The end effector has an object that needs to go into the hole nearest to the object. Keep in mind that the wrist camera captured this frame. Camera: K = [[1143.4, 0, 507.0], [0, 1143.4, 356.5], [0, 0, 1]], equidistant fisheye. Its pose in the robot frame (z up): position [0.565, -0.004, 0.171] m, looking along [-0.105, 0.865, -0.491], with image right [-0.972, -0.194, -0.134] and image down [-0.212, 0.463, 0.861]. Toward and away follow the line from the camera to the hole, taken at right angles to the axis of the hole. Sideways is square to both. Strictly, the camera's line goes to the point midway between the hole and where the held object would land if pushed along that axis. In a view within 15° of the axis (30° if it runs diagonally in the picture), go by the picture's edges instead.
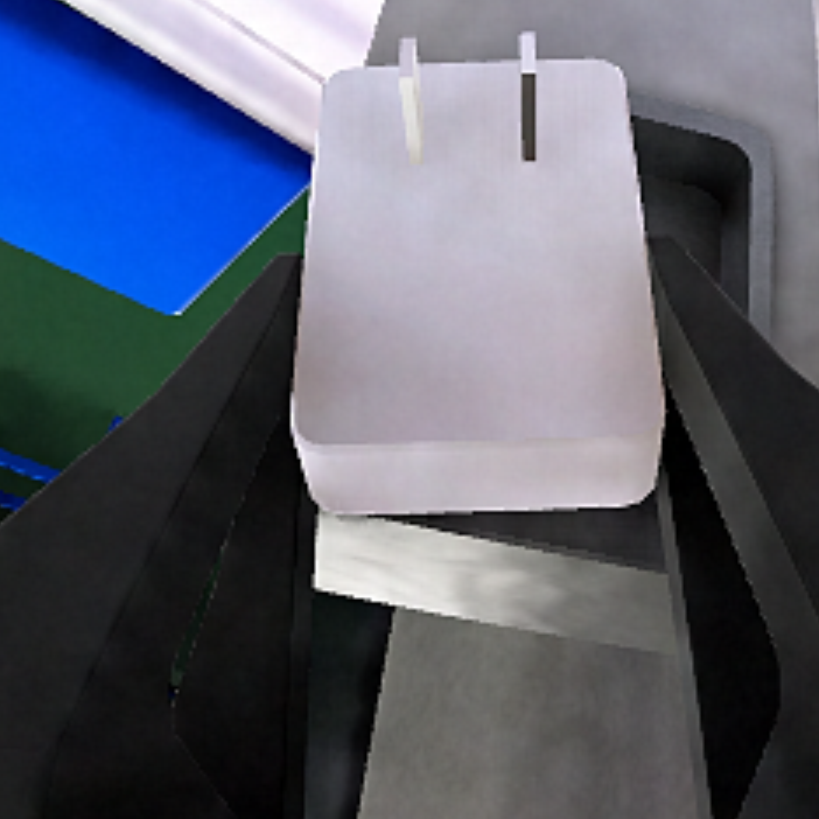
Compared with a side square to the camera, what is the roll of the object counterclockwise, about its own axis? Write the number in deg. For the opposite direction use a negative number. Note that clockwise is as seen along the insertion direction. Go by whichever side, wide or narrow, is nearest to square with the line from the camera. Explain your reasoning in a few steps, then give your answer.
Across its leading end, its midline runs from (320, 309) to (638, 298)
Square to the camera, that would run from (320, 314) to (637, 293)
So it's rolled about 2° clockwise
=> -2
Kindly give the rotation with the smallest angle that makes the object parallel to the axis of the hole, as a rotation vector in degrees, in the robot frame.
[-2, 0, -13]
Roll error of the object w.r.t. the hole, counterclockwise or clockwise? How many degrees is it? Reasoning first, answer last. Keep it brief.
Across its leading end, its midline runs from (320, 309) to (638, 298)
Matched to the hole, that would run from (324, 289) to (638, 319)
So it's rolled about 9° counterclockwise
=> Counterclockwise, 9 deg
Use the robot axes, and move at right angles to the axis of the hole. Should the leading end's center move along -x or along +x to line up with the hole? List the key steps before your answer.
Move right ≈ 13.0 mm, along [-0.98, 0.00, 0.22]
Move to the far side ≈ 19.8 mm, along [-0.22, 0.00, -0.98]
x: 13.0 × -0.98 + 19.8 × -0.22 = -17.1 mm
=> -x
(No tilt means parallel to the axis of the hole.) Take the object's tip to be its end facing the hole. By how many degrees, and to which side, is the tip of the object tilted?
13° to the right
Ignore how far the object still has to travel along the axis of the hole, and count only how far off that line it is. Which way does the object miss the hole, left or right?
left
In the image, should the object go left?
No
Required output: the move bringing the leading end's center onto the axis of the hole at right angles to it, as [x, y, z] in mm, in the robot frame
[-17.1, 0.0, -16.4]
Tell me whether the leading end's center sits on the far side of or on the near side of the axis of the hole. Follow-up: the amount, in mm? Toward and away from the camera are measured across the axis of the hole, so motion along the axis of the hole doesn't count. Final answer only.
Near side, 19.8 mm
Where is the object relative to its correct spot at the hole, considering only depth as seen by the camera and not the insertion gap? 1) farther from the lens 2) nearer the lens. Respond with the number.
2
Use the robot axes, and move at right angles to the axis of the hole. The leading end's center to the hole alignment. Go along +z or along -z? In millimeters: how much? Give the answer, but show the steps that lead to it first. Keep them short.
Move right ≈ 13.0 mm, along [-0.98, 0.00, 0.22]
Move to the far side ≈ 19.8 mm, along [-0.22, 0.00, -0.98]
z: 13.0 × 0.22 + 19.8 × -0.98 = -16.5 mm
=> -z, 16.5 mm
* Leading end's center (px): (479, 303)
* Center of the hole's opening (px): (606, 269)
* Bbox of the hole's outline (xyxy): [420, 80, 751, 493]
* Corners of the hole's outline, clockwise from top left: (487, 80), (751, 145), (742, 493), (420, 428)
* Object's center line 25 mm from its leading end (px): (469, 162)
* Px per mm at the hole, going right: 7.4
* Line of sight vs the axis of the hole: 36 deg
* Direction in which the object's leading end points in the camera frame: [0.02, 0.53, 0.85]
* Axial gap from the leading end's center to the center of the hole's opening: 10.7 mm
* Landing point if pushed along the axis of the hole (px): (464, 346)
